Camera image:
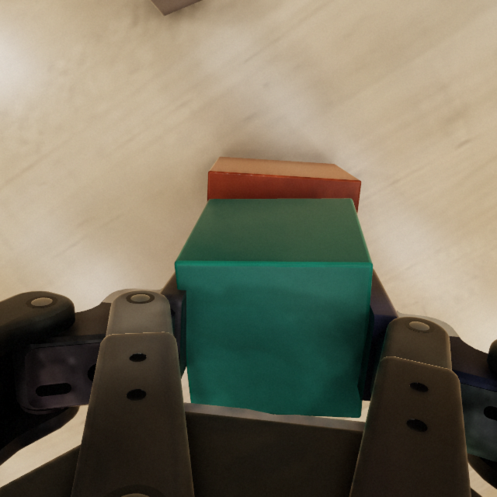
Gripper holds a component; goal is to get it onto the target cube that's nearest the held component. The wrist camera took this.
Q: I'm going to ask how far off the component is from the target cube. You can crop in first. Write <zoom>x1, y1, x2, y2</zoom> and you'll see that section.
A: <zoom>140, 60, 450, 370</zoom>
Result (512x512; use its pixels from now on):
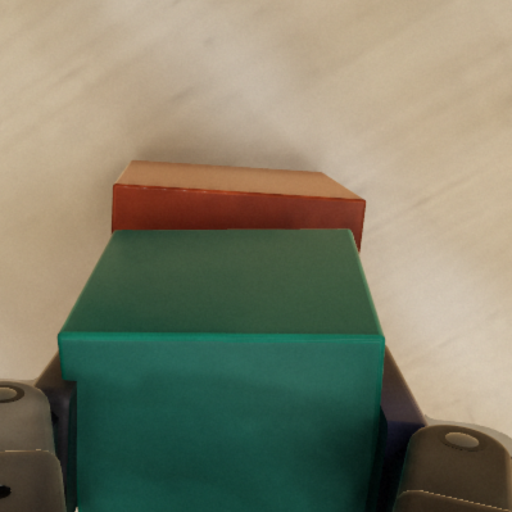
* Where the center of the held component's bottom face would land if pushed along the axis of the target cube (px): [230, 327]

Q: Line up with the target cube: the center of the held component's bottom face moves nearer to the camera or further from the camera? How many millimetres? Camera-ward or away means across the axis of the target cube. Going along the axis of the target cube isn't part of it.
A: 3 mm nearer

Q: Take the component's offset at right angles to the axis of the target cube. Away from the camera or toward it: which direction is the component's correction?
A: Toward the camera.

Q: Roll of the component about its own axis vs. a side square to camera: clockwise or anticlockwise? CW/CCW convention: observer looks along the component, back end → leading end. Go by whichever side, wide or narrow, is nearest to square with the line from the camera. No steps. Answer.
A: Anticlockwise
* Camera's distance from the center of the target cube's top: 15.7 cm
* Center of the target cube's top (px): [230, 315]

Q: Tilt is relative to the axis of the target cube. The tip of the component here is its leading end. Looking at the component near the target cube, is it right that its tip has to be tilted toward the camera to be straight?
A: No

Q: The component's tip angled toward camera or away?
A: toward

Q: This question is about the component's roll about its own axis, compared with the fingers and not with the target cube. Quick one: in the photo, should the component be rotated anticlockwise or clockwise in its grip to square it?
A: It should be rotated clockwise in its grip.

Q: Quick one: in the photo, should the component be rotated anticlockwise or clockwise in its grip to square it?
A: It should be rotated clockwise in its grip.
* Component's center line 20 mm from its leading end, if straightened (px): [239, 371]
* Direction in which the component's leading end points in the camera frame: [0.09, -0.42, 0.90]
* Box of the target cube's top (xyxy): [103, 182, 368, 435]

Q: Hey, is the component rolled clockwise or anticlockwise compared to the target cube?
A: Anticlockwise

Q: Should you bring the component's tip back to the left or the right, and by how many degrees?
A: The left, 7°

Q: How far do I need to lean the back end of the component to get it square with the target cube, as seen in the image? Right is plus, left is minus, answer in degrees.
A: 7°
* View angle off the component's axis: 27°
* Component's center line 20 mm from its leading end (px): [228, 386]
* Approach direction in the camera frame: [0.01, -0.28, 0.96]
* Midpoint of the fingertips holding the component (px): [228, 377]
